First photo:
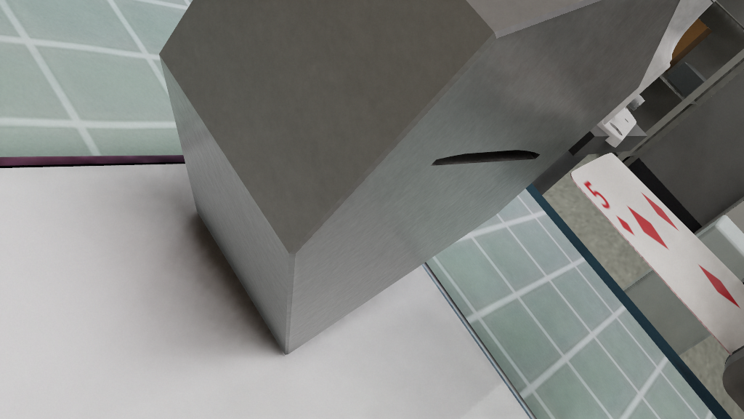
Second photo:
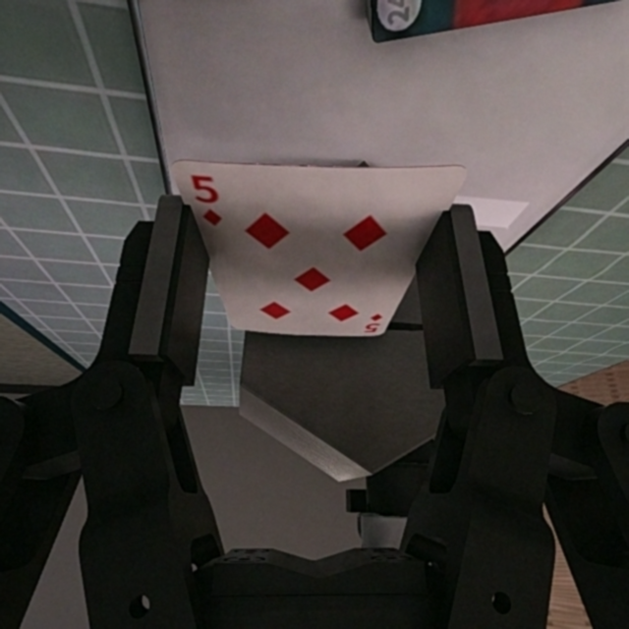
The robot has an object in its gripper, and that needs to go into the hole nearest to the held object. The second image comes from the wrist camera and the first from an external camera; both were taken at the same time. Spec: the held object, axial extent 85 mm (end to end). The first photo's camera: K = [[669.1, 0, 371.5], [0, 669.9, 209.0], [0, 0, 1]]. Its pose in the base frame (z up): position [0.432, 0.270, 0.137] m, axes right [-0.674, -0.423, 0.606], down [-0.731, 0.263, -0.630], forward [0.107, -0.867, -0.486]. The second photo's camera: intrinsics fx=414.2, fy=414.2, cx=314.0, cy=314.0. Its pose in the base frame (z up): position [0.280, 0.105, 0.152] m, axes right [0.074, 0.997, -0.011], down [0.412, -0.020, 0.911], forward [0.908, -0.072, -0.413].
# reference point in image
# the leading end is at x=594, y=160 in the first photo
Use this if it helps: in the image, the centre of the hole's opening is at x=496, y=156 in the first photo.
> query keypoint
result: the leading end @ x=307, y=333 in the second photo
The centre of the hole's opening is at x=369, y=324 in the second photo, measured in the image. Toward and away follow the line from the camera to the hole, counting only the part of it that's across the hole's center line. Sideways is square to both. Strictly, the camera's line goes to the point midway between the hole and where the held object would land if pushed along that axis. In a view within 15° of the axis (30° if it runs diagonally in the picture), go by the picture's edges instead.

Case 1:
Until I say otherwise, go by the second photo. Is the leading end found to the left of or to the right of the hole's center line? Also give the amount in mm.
Left, 19.0 mm
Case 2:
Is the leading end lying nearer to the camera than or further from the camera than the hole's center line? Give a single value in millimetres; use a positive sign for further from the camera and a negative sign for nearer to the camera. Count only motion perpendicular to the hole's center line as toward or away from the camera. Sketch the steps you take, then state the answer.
The second photo: leading end at x=307, y=333, hole at x=369, y=324
The first photo: leading end at x=594, y=160, hole at x=496, y=156
Let g be the gap along the axis, d the offset away from the second photo's camera, and s the offset to the right in the second photo
s ≈ -19.0 mm
In the second photo it looks -15.9 mm out along the axis: 0.47 g + 0.87 d + 0.1 s = -15.9
In the first photo it looks 16.7 mm out along the axis: 0.97 g - 0.04 d - 0.26 s = 16.7
Solving: g = 11.2 mm, d = -22.1 mm
Answer: -22.1
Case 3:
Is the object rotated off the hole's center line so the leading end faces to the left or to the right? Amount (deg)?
Right, 5 degrees
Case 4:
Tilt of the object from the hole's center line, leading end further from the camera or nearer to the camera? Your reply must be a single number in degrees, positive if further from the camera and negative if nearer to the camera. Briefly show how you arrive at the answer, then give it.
Leading end at x=307, y=333
50 mm back along its center line: x=313, y=264
If it were straight, that would be at x=336, y=263
The difference has a component of 11.3 px nearer to the camera
At about 3.29 px/mm, that's 11.3 / 3.29 = 3.4 mm
Its tail end leans asin(3.4 / 50) = 4° that way, so its leading end points further from the camera
Answer: +4
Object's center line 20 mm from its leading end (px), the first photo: x=649, y=218
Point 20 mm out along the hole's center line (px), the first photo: x=549, y=221
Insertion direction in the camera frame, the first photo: [-0.56, -0.77, 0.31]
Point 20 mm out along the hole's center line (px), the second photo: x=384, y=304
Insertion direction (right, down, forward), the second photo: [-0.16, 0.41, 0.90]
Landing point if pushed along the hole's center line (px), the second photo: x=303, y=343
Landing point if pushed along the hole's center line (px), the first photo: x=566, y=128
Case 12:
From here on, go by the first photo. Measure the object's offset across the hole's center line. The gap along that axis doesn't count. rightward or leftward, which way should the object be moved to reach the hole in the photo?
leftward
